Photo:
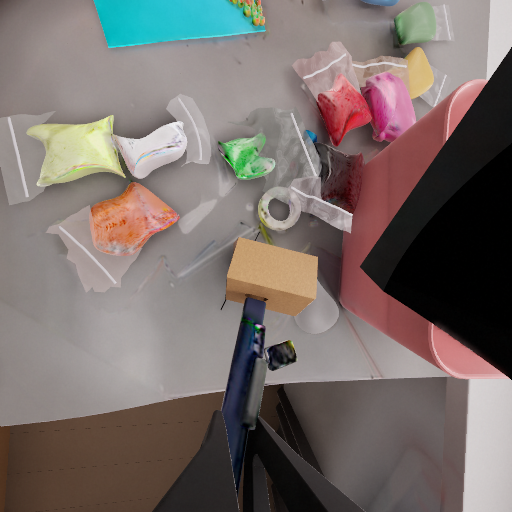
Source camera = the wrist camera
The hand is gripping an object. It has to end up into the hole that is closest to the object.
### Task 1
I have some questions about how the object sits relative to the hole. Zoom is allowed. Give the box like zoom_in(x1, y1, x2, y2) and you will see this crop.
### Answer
zoom_in(180, 250, 320, 390)
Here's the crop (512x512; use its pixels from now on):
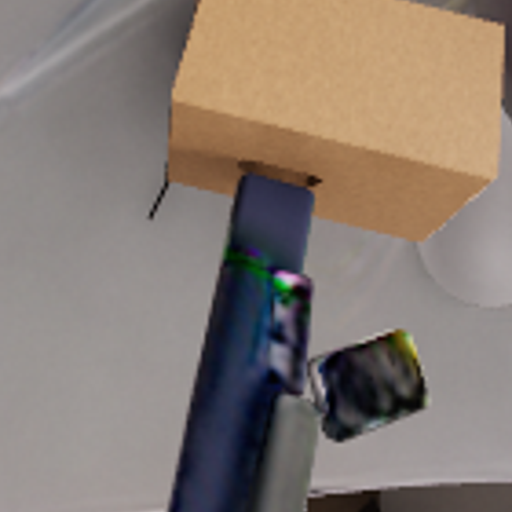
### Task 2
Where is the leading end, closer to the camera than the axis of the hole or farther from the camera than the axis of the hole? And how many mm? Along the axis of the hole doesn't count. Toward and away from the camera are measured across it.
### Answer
3.2 mm closer
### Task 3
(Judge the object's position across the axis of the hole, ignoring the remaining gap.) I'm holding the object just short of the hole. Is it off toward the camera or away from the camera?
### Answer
It's off toward the camera.
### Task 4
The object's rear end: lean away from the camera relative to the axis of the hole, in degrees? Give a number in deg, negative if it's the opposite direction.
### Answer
-3
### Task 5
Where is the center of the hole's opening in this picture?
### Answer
x=279, y=174
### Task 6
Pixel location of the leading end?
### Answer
x=277, y=183
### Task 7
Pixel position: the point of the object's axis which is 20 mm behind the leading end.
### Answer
x=254, y=293
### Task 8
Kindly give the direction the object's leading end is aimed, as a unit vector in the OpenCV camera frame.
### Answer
[0.19, -0.79, 0.58]
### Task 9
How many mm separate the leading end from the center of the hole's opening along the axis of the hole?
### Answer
3.0 mm
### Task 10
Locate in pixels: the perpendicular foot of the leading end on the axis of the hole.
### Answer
x=276, y=189
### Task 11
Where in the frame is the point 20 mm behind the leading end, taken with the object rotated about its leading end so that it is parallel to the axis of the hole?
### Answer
x=254, y=295
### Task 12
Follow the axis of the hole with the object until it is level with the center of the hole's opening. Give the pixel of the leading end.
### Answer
x=280, y=167
